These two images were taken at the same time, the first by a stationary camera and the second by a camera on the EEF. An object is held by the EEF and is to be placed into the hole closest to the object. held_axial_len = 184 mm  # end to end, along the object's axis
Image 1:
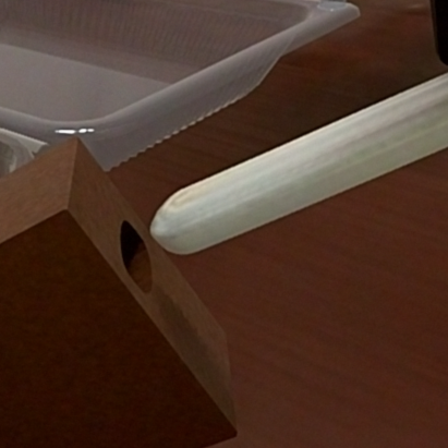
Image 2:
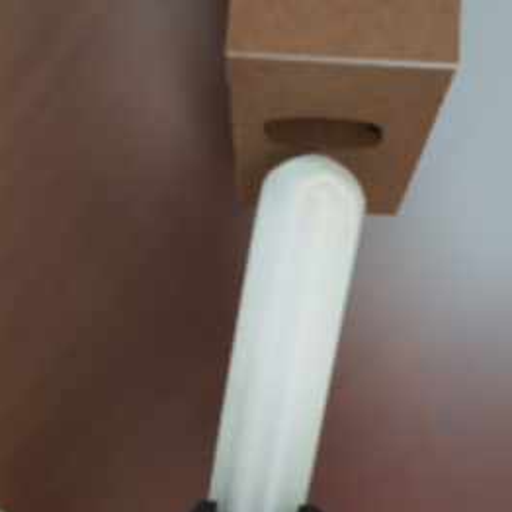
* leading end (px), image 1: [155, 233]
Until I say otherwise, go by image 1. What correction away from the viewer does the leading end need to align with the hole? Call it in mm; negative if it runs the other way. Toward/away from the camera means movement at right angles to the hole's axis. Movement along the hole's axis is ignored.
1.3
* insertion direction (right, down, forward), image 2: [0.09, -0.97, 0.21]
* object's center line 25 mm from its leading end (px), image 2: [292, 300]
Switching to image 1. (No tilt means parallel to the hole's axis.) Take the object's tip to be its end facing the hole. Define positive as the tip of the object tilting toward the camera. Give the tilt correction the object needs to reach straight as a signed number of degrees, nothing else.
6
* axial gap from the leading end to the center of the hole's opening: 6.0 mm
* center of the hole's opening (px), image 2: [322, 134]
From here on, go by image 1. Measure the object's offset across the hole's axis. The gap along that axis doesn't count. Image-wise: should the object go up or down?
Down
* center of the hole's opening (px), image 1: [136, 256]
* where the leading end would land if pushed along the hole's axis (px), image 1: [128, 247]
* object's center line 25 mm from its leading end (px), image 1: [276, 181]
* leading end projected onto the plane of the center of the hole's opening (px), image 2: [322, 126]
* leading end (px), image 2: [320, 159]
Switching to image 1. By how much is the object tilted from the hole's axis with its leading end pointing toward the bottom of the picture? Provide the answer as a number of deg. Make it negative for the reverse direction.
-3
